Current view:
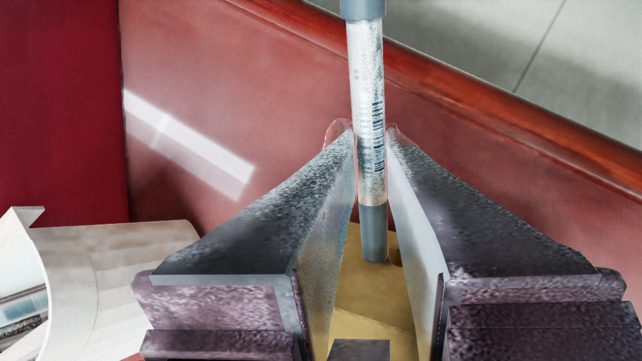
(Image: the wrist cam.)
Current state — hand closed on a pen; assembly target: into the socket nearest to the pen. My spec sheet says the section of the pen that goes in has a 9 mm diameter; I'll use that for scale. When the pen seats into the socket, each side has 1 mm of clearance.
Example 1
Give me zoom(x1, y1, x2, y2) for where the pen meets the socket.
zoom(300, 160, 460, 320)
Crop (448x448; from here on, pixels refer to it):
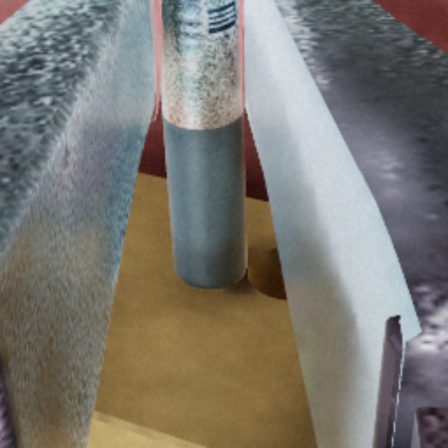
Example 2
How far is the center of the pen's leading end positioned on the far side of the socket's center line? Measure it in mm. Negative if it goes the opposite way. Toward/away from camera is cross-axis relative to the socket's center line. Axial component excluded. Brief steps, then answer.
Leading end at (210, 270), socket at (294, 272)
Gap along the axis ≈ 2.2 mm
Pushed straight in, it lands at (211, 285)
Its miss has a component of 9.5 px nearer to the camera
Scale that way ≈ 5.04 px/mm
Offset = 9.5 / 5.04 = 1.9 mm
Answer: -1.9
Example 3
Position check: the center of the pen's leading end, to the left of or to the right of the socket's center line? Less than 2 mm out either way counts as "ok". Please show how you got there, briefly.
Leading end at (210, 270), socket at (294, 272)
Gap along the axis ≈ 2.2 mm
Pushed straight in, it lands at (211, 285)
Its miss has a component of 82.7 px to the left
Scale that way ≈ 8.42 px/mm
Offset = 82.7 / 8.42 = 9.8 mm
Answer: left
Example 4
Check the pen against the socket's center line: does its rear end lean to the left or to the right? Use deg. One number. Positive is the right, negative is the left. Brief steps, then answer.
Leading end at (210, 270)
30 mm back along its center line: (199, 48)
If it were straight, that would be at (193, 48)
The difference has a component of 6.2 px to the right
At about 9.19 px/mm, that's 6.2 / 9.19 = 0.7 mm
Its rear end leans asin(0.7 / 30) = 1° that way, so its leading end points to the left
Answer: 1
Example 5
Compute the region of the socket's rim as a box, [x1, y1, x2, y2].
[247, 245, 340, 300]
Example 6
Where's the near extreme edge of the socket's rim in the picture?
(296, 300)
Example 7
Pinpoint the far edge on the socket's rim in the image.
(291, 245)
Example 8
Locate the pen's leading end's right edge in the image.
(247, 269)
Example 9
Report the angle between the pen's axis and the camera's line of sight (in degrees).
53 degrees
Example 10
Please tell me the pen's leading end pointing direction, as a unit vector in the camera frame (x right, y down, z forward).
[0.09, 0.88, 0.47]
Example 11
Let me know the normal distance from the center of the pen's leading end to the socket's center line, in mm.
10.0 mm
